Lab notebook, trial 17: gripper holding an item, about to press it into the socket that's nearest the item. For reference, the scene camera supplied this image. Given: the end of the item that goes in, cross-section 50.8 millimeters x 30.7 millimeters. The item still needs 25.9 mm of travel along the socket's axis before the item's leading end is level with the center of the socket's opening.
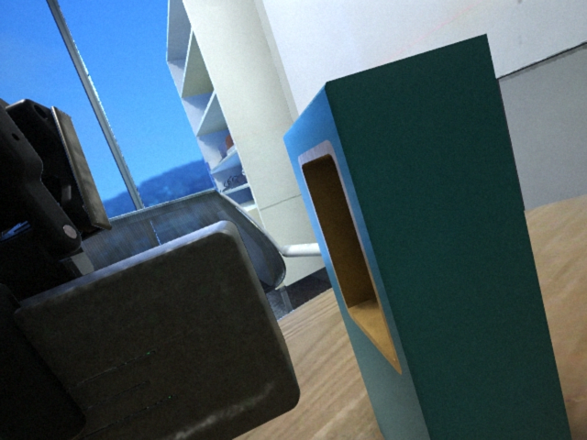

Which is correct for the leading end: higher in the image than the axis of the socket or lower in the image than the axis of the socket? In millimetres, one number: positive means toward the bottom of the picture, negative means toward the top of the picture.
5.0

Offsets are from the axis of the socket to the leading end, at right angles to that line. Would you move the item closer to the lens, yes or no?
Yes

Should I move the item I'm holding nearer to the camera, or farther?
I should move it nearer.

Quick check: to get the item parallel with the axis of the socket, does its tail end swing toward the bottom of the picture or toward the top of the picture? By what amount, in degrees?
2.2° up

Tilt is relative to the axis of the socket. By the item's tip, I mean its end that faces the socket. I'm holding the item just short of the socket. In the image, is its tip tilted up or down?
Up

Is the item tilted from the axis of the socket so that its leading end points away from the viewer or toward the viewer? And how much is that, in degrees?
0.7° toward

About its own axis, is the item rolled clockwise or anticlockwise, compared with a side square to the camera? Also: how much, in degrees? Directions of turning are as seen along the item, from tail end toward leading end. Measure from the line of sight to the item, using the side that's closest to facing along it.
20.5° clockwise
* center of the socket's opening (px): (341, 250)
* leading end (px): (265, 298)
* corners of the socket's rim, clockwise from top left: (300, 165), (331, 152), (397, 364), (347, 309)
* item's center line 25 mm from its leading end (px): (183, 335)
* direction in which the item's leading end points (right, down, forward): [0.92, -0.38, 0.13]
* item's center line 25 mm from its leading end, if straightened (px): (181, 331)
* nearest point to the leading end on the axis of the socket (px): (258, 282)
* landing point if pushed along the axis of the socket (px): (345, 266)
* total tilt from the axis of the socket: 2.4°
